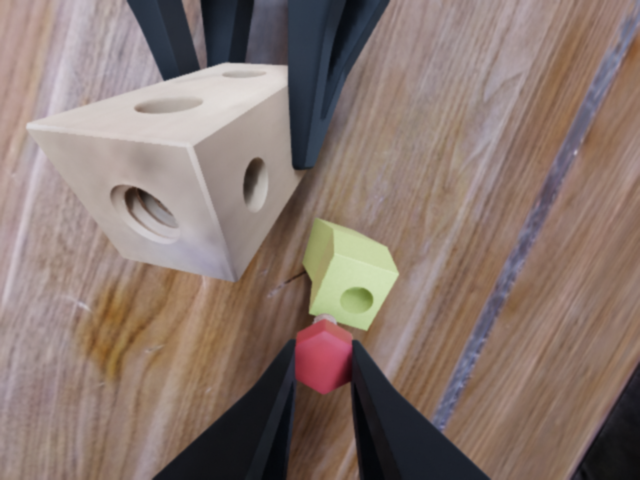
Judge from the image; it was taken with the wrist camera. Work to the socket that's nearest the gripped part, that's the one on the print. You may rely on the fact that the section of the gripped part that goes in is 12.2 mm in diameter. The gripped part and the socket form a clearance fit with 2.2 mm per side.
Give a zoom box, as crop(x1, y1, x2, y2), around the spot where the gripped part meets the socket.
crop(230, 250, 410, 430)
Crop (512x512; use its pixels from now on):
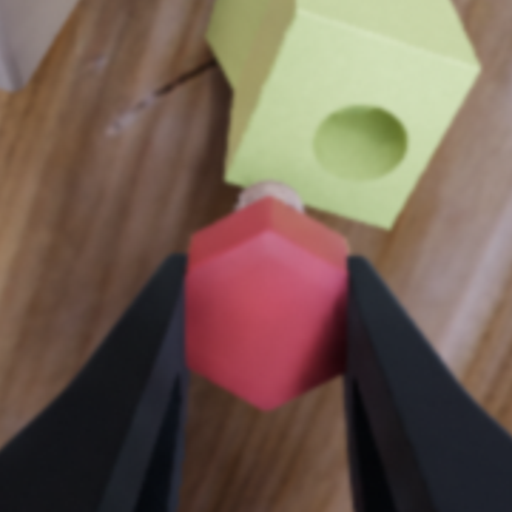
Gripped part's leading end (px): (269, 210)
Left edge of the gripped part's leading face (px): (235, 212)
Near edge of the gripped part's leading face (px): (267, 177)
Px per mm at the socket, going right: 5.7
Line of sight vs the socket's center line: 39°
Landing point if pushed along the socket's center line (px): (270, 192)
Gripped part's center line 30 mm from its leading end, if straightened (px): (265, 365)
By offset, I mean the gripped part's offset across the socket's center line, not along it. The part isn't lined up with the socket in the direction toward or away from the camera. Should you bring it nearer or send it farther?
Nearer
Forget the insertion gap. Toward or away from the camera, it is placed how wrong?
Too far away from the camera
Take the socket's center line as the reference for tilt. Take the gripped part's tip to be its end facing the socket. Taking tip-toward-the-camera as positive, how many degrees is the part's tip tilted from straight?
-18 degrees
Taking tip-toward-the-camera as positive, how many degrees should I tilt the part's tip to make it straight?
18 degrees
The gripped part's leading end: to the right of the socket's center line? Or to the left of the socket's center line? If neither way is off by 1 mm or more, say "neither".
Left
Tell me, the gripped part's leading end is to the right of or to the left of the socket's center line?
Left
